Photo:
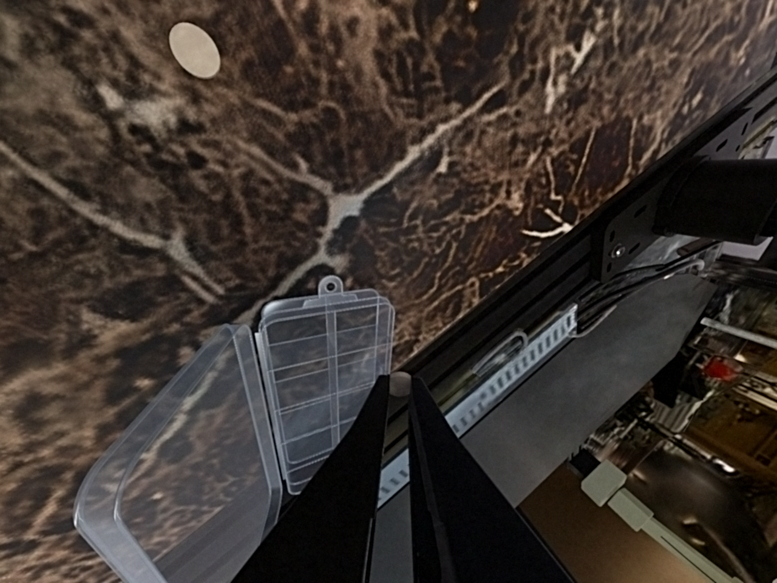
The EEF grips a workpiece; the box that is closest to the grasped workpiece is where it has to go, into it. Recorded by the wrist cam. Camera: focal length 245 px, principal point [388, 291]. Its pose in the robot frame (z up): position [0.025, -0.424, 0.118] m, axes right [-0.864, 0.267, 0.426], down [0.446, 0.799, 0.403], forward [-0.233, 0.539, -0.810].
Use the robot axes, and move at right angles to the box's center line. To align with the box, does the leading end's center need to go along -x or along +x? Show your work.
Move right ≈ -20.0 mm, along [-1.00, -0.02, 0.00]
Move to the far side ≈ 34.0 mm, along [-0.02, 1.00, 0.00]
x: -20.0 × -1.0 + 34.0 × -0.02 = 19.3 mm
=> +x

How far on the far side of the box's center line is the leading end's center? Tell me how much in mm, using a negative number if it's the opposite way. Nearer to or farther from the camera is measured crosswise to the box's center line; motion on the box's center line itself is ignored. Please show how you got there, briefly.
Leading end at [399, 379], box at [363, 400]
Gap along the axis ≈ 27.3 mm
Pushed straight in, it lands at [375, 343]
Its miss has a component of 42.3 px to the near side
Scale that way ≈ 1.24 px/mm
Offset = 42.3 / 1.24 = 34.1 mm
=> -34.1

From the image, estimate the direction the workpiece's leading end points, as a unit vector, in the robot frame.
[-0.43, 0.12, -0.90]

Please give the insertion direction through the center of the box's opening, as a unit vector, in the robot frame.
[0.00, 0.00, -1.00]

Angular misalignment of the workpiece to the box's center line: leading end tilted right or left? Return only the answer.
Right

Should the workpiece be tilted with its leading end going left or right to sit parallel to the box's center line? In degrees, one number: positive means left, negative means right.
25

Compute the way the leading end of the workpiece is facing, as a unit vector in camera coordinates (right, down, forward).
[0.02, -0.46, 0.89]

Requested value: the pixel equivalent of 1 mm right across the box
1.8
